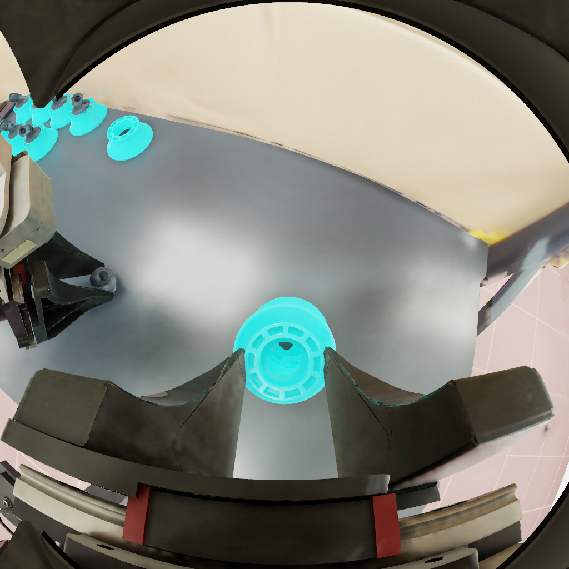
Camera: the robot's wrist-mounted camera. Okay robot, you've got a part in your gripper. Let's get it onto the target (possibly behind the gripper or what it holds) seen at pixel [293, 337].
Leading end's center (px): (284, 354)
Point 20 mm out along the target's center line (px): (297, 336)
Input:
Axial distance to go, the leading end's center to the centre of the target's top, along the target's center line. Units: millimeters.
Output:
Hard to tell from nearly end-on: probably 7 to 27 mm. A look from the side would help.
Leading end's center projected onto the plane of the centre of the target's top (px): (282, 354)
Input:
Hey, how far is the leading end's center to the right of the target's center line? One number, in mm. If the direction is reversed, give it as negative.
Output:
-7.0
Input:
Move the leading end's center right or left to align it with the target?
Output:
Right
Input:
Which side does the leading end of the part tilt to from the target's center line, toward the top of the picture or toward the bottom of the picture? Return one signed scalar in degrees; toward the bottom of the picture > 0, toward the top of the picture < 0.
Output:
-8
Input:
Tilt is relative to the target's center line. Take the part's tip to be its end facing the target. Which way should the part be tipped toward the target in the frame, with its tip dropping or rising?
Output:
dropping
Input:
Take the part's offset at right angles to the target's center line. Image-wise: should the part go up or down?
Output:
Up
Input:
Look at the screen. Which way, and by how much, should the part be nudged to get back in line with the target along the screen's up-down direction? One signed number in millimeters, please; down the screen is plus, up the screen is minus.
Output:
-11.3 mm
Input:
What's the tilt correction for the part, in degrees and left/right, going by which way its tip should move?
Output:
7° left
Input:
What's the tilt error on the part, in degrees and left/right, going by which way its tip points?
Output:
7° right
